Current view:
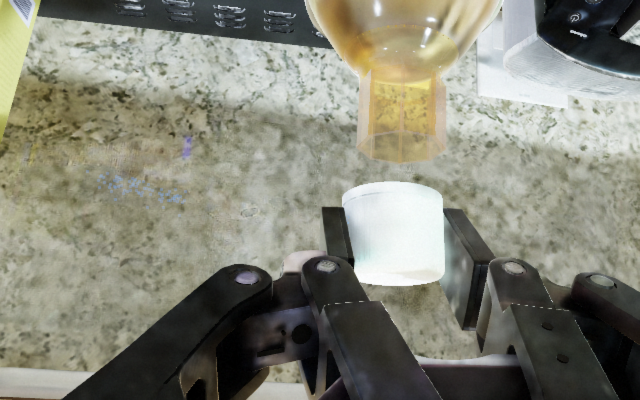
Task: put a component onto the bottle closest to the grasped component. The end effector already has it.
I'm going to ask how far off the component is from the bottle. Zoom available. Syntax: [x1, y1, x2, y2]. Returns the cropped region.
[260, 70, 530, 340]
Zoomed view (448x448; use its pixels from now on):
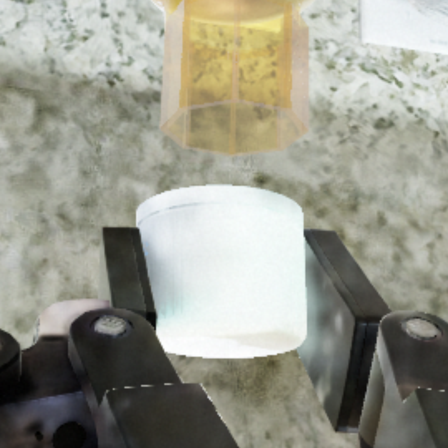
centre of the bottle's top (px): (233,130)
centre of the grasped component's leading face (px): (218,215)
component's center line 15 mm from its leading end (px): (217,290)
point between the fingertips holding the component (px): (210,273)
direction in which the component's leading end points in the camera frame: [0.06, -0.93, 0.36]
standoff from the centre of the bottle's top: 12.6 mm
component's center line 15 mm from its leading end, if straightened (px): (216,292)
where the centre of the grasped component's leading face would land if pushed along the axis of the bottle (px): (219,154)
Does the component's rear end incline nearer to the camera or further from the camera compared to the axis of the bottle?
nearer
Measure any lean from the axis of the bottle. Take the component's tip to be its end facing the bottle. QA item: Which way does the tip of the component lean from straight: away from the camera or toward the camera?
The tip leans 4° away from the camera.
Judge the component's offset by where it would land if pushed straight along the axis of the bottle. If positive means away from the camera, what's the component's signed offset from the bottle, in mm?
+12.1 mm
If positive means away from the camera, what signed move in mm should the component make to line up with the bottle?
-12.1 mm
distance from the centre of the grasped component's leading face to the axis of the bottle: 12.3 mm
